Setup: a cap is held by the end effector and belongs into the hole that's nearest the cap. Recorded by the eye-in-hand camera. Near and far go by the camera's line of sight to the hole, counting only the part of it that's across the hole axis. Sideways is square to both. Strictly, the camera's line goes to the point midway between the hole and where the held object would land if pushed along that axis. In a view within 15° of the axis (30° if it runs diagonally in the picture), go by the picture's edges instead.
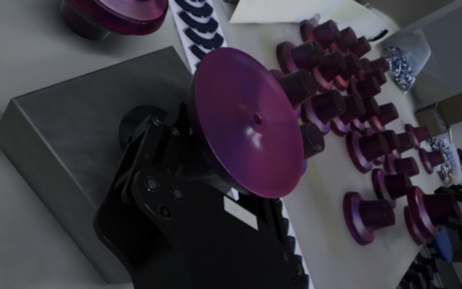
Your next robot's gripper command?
Move the cap 16.7 mm up in the image and 11.5 mm toward the camera. Then push it straight in.
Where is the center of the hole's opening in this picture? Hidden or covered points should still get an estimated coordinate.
(156, 141)
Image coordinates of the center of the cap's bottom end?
(199, 148)
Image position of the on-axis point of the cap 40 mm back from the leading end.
(248, 123)
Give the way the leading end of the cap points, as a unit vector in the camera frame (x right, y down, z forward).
[-0.70, 0.33, 0.64]
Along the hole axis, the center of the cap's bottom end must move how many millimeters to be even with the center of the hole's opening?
16.0 mm
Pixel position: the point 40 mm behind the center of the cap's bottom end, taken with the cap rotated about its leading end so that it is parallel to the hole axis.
(247, 123)
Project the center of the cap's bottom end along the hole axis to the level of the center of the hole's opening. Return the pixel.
(183, 157)
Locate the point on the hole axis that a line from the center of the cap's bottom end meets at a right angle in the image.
(171, 131)
